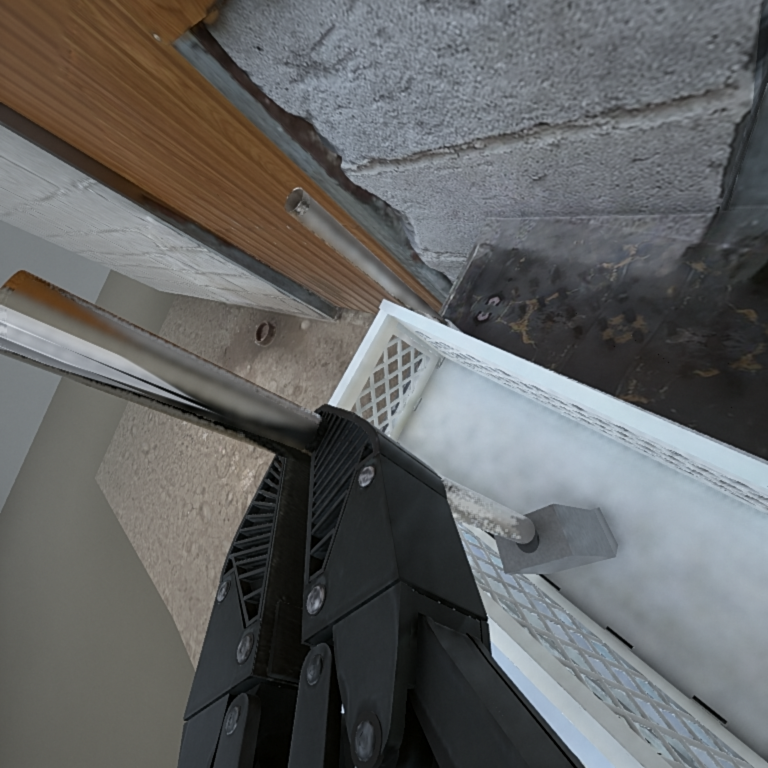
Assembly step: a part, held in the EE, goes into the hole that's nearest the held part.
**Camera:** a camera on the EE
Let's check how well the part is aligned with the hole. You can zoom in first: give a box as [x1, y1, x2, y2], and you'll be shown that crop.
[430, 470, 570, 610]
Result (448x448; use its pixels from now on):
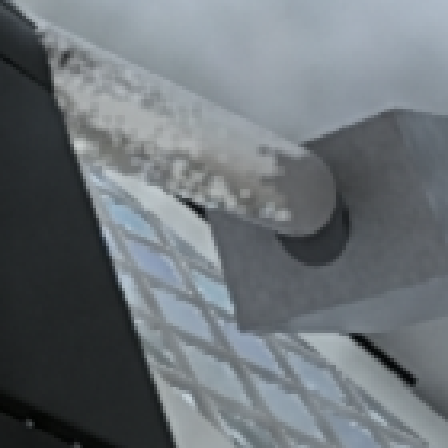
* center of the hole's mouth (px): (309, 218)
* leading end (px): (293, 190)
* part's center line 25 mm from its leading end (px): (234, 165)
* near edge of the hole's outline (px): (350, 222)
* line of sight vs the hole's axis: 34°
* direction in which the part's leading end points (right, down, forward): [0.65, 0.43, 0.63]
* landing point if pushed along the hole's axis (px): (326, 193)
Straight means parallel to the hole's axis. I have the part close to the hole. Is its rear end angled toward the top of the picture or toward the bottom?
Top
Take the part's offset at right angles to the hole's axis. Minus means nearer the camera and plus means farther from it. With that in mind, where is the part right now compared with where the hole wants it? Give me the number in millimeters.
-4.0 mm
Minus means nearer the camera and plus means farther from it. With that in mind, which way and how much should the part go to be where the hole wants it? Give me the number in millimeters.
+4.0 mm
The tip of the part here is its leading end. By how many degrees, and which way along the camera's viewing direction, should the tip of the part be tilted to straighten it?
12° toward the camera
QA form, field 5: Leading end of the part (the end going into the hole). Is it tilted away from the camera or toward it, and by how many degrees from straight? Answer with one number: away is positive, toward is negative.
12°
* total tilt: 14°
